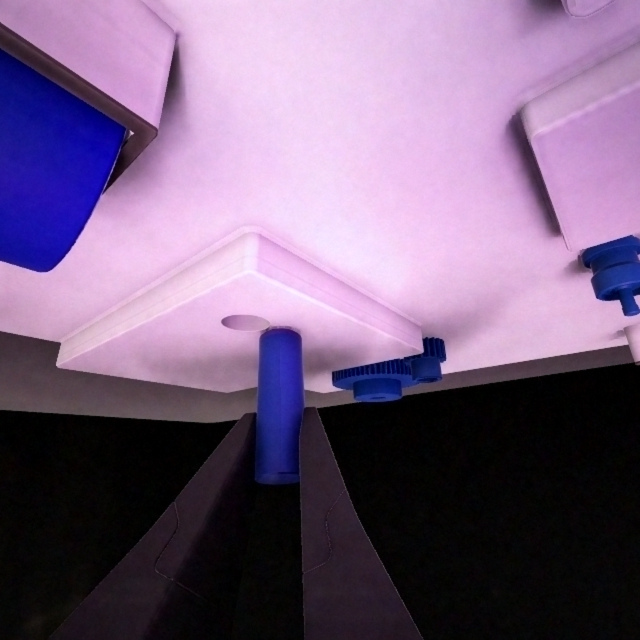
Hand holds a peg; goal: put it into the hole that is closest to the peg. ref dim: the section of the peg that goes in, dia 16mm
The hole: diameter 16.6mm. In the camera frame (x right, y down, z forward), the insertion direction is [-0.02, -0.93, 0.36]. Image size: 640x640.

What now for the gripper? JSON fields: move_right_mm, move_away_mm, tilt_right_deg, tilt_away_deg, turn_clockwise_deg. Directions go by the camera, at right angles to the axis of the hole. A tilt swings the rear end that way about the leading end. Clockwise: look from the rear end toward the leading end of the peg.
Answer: {"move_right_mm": -12.8, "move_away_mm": -7.4, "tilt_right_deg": -1, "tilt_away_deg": 13, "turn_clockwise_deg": 0}
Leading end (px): (280, 339)
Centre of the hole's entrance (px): (245, 323)
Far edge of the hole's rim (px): (246, 331)
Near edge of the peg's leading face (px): (281, 327)
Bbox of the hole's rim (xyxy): [221, 315, 269, 331]
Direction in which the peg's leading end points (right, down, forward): [-0.07, -0.82, 0.56]
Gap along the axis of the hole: 2.9 mm
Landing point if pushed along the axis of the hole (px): (280, 331)
